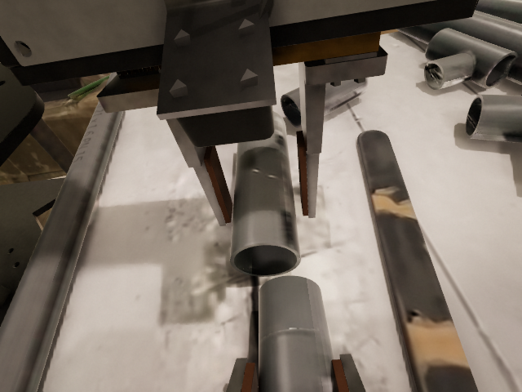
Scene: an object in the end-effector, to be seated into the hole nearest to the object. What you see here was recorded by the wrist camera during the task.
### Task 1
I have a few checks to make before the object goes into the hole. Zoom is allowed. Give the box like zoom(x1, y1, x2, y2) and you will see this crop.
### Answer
zoom(180, 132, 440, 392)
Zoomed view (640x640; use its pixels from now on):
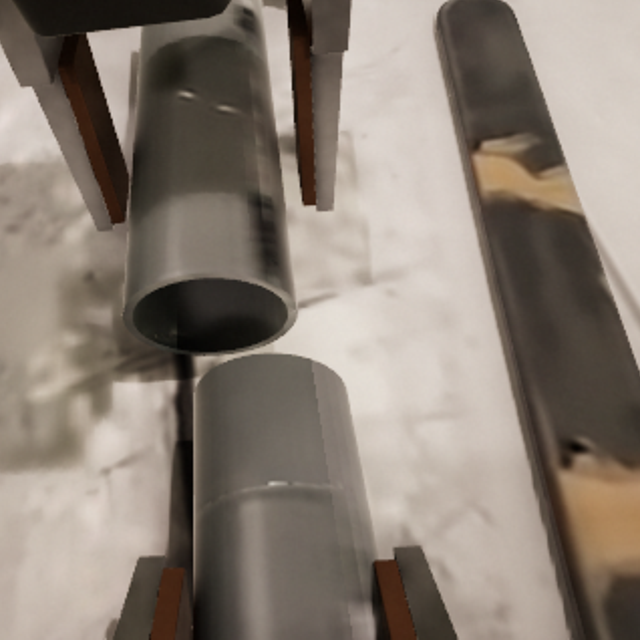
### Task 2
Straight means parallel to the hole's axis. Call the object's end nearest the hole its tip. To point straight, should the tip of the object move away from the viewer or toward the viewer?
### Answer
toward
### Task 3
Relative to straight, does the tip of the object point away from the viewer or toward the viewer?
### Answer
away
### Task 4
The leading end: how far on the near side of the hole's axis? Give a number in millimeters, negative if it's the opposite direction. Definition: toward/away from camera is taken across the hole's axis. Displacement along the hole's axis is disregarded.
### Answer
-1.7
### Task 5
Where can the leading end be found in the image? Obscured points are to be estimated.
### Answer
(270, 398)
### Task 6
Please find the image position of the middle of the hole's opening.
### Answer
(209, 316)
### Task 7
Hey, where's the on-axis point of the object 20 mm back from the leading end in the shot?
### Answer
(277, 515)
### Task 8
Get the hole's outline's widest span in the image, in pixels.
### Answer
155
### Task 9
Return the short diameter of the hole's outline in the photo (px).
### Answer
73
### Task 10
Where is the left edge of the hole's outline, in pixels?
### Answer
(132, 319)
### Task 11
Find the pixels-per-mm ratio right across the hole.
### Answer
5.3
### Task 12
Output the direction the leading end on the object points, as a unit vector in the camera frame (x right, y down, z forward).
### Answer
[0.03, -0.63, 0.78]
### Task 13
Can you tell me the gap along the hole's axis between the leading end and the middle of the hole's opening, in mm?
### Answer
15.5
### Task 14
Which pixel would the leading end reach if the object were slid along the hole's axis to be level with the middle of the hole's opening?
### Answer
(263, 317)
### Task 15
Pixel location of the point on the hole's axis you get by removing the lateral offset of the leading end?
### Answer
(212, 397)
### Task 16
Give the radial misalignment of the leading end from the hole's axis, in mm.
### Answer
10.3
